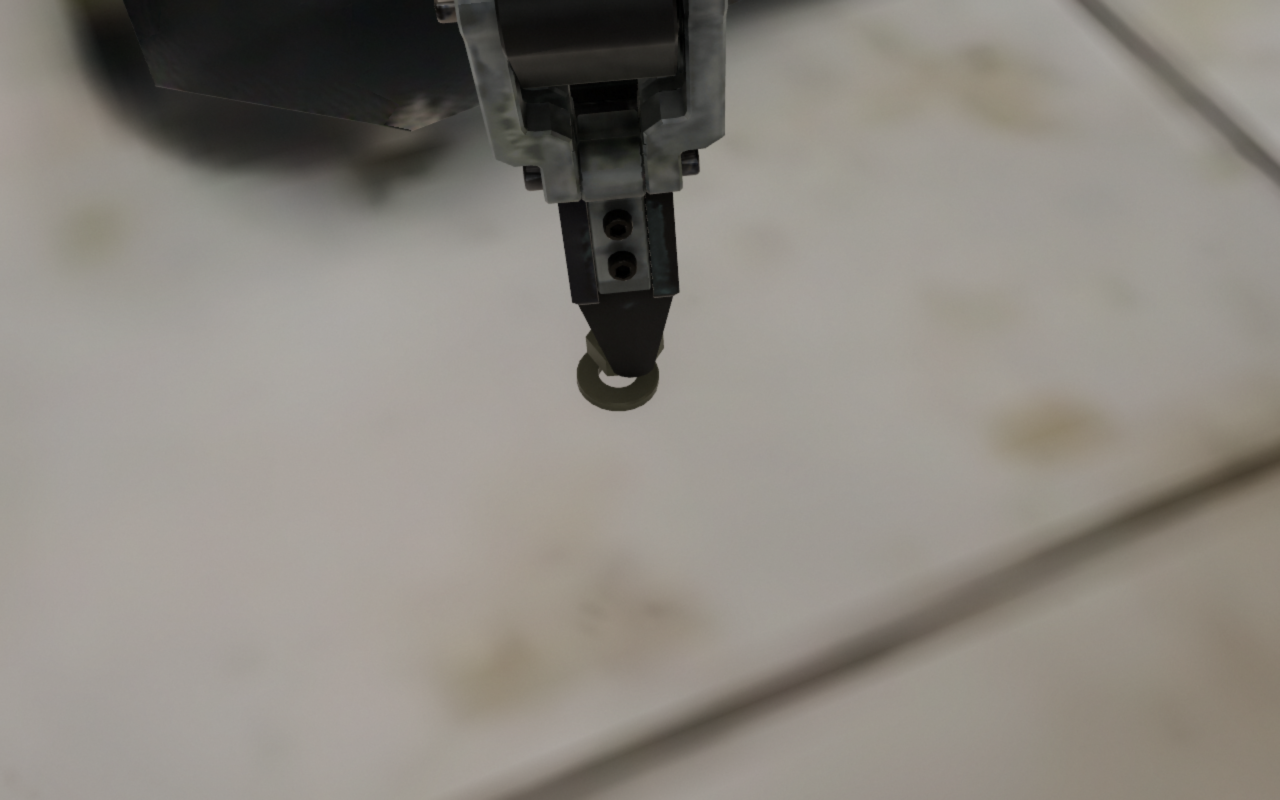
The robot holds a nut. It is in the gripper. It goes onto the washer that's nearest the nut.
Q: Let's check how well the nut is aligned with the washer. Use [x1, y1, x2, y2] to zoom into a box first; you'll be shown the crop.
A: [520, 280, 700, 460]
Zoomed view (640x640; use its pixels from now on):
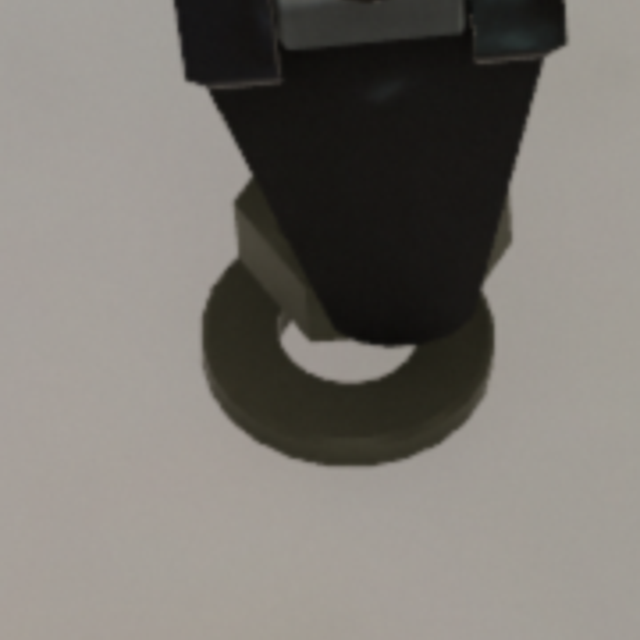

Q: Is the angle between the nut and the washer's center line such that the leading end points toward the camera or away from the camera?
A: toward

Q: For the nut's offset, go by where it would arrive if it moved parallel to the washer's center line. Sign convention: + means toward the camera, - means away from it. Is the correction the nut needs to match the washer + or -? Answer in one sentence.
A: The correction is +.

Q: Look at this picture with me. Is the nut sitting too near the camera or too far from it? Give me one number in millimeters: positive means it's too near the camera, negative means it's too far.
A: -2.8 mm

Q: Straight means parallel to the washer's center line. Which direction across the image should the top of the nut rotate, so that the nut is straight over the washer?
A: Right

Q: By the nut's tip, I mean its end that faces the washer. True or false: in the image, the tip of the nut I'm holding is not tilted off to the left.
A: True

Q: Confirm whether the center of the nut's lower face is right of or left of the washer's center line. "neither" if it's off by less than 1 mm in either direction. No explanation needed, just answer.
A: right

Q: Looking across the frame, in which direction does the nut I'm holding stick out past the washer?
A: To the right.
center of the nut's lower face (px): (376, 259)
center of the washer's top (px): (348, 327)
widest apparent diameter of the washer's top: 294 px
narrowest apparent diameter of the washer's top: 226 px
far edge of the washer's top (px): (353, 215)
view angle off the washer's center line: 39 degrees
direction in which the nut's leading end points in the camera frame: [0.05, 0.65, 0.76]
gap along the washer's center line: 3.0 mm
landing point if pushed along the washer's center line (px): (374, 292)
